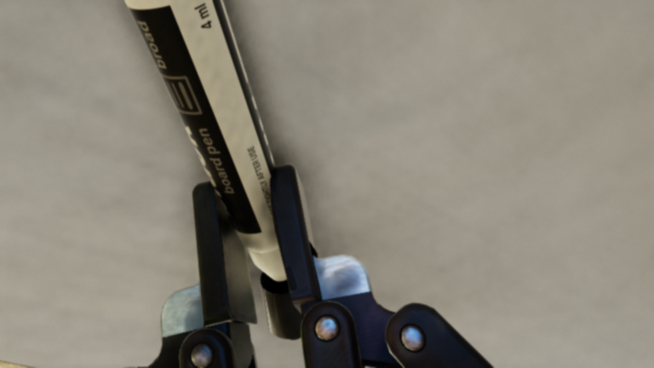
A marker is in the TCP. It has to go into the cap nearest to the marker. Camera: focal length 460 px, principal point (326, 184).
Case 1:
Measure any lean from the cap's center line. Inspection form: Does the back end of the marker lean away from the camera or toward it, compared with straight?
The back end leans 2° toward the camera.
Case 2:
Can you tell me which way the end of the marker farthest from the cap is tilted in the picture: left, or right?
Left
